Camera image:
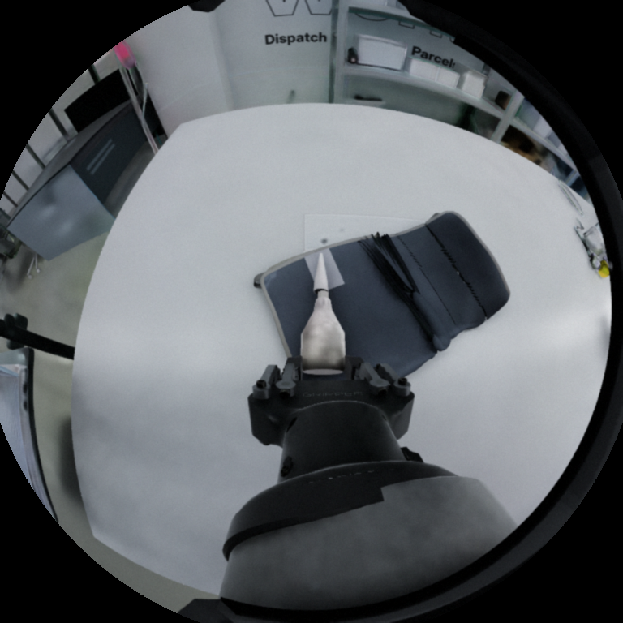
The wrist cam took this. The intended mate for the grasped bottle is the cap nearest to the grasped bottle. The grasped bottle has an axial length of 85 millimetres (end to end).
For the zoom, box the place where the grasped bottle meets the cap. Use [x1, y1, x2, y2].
[270, 250, 370, 350]
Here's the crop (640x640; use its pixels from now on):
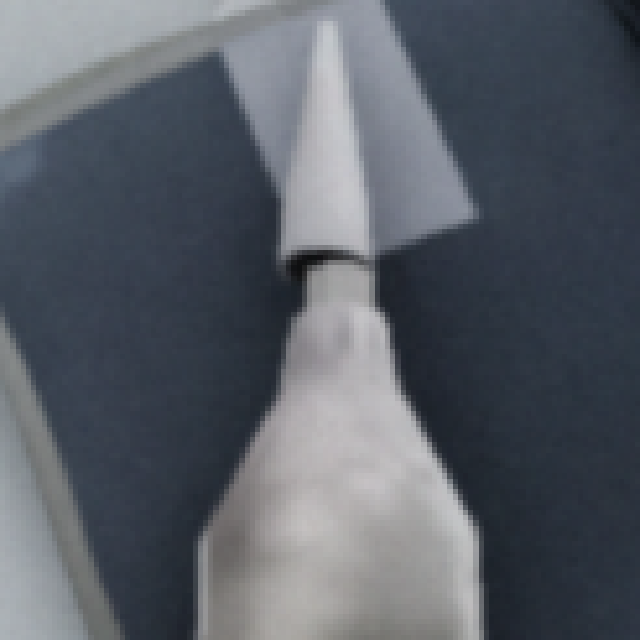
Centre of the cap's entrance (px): (325, 268)
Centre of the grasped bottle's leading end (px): (339, 277)
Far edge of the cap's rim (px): (325, 286)
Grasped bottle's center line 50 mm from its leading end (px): (339, 561)
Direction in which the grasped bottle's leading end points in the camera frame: [0.02, -0.92, 0.39]
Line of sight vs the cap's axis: 63°
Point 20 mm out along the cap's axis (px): (324, 377)

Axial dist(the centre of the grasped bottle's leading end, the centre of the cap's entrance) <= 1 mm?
Yes
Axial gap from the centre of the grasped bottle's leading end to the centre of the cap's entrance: 0.7 mm
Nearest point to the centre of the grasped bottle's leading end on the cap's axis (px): (325, 272)
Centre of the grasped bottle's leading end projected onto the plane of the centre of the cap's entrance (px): (339, 273)

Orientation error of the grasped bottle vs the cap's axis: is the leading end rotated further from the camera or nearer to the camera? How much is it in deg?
Further, 1°

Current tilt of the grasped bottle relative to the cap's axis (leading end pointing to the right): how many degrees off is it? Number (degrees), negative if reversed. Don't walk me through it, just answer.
-1

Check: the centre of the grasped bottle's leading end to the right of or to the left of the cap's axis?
Right
